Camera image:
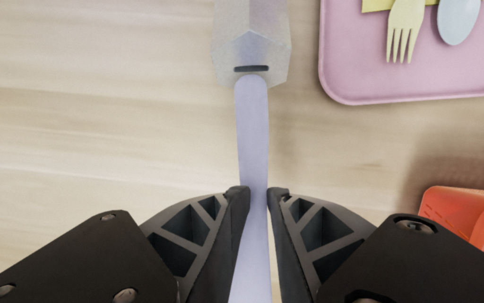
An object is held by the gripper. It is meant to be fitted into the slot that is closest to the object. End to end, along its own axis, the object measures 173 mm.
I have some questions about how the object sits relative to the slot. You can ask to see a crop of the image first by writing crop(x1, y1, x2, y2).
crop(190, 50, 350, 210)
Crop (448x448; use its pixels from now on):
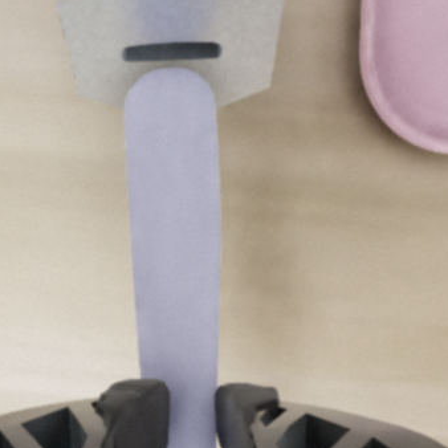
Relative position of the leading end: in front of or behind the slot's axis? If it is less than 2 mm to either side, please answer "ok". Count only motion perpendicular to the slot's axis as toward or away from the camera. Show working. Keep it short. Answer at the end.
Leading end at [170, 69], slot at [171, 51]
Gap along the axis ≈ 2.9 mm
Pushed straight in, it lands at [170, 59]
Its miss has a component of 8.2 px away from the viewer
Scale that way ≈ 3.3 px/mm
Offset = 8.2 / 3.3 = 2.5 mm
=> behind
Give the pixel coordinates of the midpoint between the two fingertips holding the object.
[180, 432]
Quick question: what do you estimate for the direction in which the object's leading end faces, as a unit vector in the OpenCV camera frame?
[0.01, -0.92, 0.39]
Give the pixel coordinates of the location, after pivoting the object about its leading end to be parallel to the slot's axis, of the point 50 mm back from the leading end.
[171, 275]
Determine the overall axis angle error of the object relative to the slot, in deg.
0 degrees
